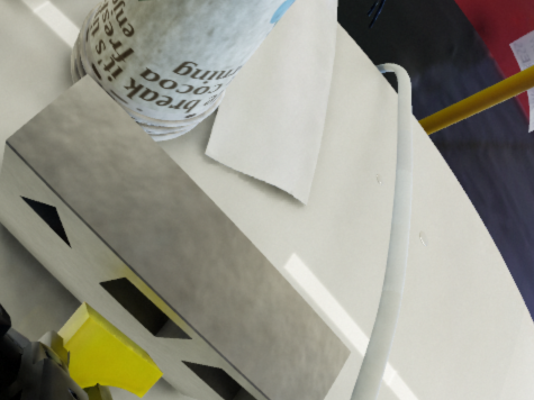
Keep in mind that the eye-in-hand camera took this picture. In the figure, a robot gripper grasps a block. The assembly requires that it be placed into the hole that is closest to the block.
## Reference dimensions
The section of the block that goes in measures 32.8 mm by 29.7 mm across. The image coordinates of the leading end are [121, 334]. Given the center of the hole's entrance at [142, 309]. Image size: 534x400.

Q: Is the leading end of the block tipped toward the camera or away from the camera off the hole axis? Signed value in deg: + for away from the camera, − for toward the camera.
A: -16
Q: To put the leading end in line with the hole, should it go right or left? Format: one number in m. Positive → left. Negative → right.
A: 0.000
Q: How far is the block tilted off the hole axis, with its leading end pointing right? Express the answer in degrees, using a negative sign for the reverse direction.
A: 0
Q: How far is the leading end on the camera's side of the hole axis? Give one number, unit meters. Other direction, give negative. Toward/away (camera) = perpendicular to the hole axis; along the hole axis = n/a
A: +0.002
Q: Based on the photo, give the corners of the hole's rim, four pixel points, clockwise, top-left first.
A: [98, 283], [125, 275], [193, 340], [155, 336]
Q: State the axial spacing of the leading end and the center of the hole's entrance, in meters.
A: 0.011 m
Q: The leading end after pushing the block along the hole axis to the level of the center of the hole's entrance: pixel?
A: [143, 308]
